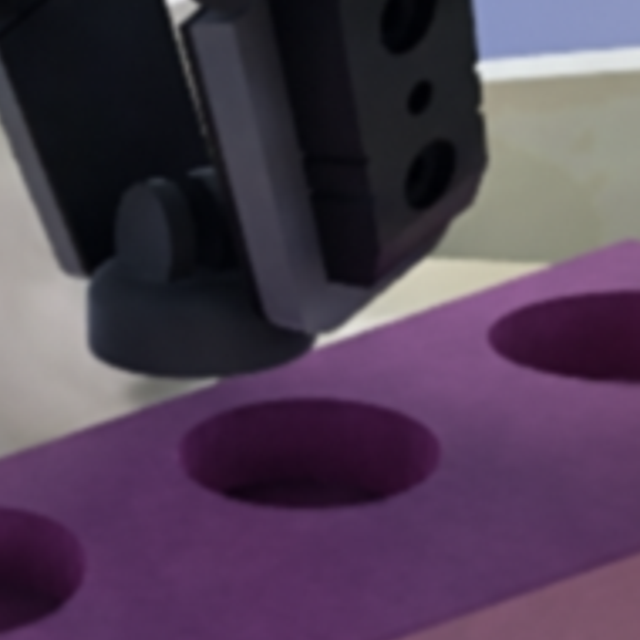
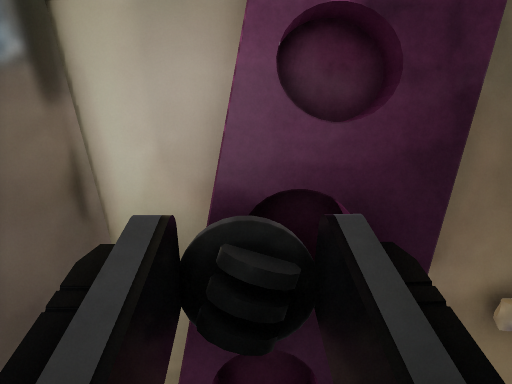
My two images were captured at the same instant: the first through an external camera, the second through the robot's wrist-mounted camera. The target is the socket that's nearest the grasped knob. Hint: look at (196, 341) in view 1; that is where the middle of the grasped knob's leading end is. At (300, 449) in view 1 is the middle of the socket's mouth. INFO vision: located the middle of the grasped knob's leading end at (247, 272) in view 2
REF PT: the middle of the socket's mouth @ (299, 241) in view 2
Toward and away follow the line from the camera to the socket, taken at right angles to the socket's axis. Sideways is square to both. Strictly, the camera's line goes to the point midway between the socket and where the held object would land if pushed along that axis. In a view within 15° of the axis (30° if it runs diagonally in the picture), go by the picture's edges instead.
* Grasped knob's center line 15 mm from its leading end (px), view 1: (202, 221)
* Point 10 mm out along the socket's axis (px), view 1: (302, 374)
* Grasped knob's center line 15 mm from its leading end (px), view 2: (248, 298)
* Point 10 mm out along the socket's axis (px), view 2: (306, 255)
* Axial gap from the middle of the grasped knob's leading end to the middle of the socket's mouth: 12.6 mm
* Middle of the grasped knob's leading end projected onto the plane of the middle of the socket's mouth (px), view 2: (247, 253)
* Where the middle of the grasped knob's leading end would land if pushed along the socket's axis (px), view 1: (199, 430)
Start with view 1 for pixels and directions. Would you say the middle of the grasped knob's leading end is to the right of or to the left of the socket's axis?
Left
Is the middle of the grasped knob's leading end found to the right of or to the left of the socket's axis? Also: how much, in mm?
11.7 mm left
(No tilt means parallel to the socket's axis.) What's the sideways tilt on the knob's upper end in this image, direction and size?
Right, 4°
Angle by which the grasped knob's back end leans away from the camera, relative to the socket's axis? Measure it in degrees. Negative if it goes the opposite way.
3
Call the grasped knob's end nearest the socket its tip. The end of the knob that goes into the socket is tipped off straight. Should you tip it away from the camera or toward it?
away
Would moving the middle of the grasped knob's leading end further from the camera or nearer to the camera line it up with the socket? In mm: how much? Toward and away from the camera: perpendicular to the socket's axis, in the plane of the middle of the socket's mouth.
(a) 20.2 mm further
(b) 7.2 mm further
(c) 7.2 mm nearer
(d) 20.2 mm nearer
c
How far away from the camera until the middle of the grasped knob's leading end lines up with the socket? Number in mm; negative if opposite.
-7.2
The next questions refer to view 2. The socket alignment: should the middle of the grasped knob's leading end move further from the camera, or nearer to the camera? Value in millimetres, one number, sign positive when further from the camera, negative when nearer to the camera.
0.0
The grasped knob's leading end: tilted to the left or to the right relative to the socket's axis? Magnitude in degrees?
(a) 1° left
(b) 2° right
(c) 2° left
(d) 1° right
c
